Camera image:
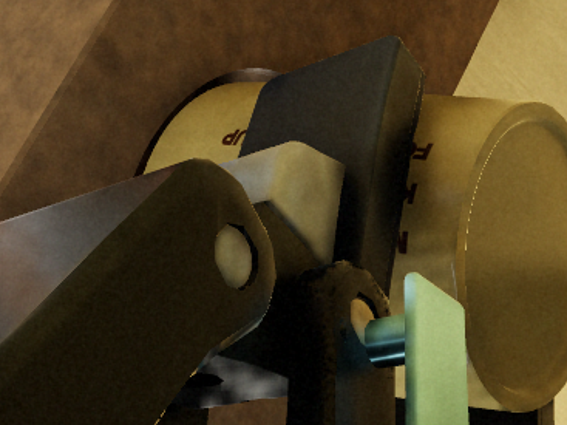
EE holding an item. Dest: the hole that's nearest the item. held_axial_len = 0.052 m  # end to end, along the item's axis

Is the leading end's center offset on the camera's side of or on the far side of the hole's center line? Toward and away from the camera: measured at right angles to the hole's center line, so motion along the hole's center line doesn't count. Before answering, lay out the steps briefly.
Leading end at [244, 227], hole at [242, 222]
Gap along the axis ≈ 6.6 mm
Pushed straight in, it lands at [217, 219]
Its miss has a component of 25.3 px towards the camera
Scale that way ≈ 4.25 px/mm
Offset = 25.3 / 4.25 = 6.0 mm
Answer: Camera's side

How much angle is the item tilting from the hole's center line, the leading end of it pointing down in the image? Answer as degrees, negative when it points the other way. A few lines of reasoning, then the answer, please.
Leading end at [244, 227]
50 mm back along its center line: [526, 245]
If it were straight, that would be at [517, 313]
The difference has a component of 67.8 px up in the image
At about 8.1 px/mm, that's 67.8 / 8.1 = 8.4 mm
Its tail end leans asin(8.4 / 50) = 10° that way, so its leading end points down in the image
Answer: 10
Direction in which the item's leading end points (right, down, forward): [-0.71, 0.01, 0.70]
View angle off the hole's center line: 45 deg
